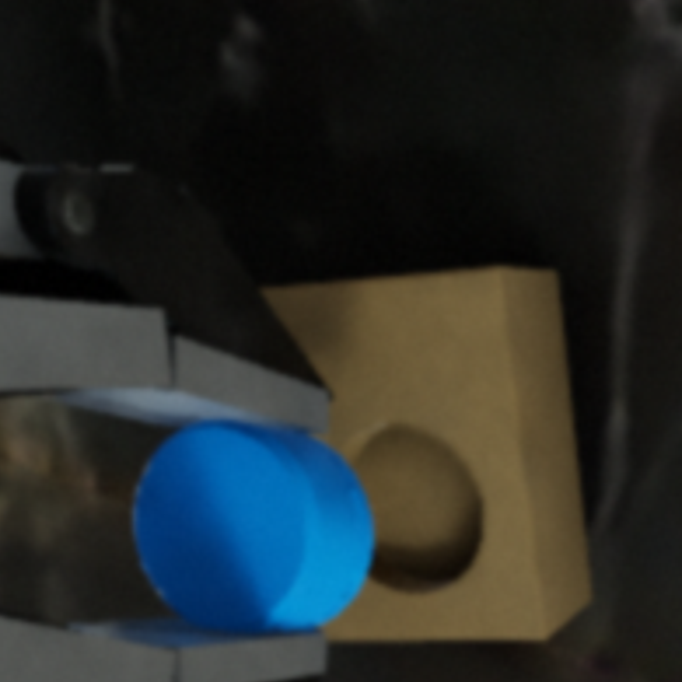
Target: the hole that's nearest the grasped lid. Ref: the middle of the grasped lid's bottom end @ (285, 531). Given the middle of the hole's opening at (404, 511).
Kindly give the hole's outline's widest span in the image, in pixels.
177
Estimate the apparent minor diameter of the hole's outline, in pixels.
148
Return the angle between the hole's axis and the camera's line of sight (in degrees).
29
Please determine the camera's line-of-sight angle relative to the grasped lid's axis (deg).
33
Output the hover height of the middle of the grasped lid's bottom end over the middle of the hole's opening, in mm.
38.3
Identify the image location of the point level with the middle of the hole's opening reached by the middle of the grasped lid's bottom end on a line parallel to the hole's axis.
(401, 490)
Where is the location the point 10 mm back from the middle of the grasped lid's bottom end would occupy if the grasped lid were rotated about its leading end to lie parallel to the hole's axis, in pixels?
(246, 545)
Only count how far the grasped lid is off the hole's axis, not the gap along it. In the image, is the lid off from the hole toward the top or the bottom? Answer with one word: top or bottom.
top
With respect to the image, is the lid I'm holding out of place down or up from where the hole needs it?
up
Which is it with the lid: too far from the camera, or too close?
Too close to the camera, 1.2 mm.
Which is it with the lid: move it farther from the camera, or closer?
Move it farther from the camera, 1.2 mm.
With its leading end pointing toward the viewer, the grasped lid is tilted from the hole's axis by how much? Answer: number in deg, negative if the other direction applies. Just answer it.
-4
